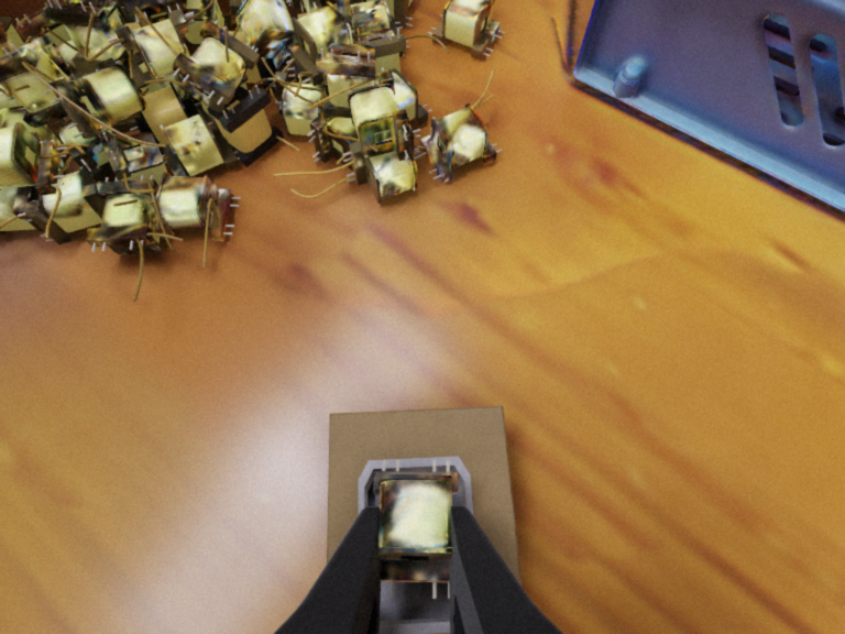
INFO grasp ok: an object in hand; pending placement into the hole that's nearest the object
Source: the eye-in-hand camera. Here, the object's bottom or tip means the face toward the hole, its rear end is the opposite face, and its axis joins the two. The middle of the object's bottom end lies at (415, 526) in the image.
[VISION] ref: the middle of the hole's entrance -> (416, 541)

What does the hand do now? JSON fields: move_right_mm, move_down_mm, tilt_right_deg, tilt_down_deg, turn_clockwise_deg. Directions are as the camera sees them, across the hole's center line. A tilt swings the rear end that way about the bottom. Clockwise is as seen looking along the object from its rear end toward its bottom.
{"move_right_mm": 0.3, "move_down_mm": 2.4, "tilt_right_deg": 0, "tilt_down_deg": 7, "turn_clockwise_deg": -3}
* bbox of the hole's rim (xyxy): [364, 464, 474, 626]
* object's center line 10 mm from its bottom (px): (415, 517)
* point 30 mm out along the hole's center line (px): (416, 535)
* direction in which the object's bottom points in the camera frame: [-0.01, 0.51, 0.86]
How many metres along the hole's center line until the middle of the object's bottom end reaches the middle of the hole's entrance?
Can't tell exactly from nearly end-on: probably 0.0000 to 0.0130 m. A side view would settle it.
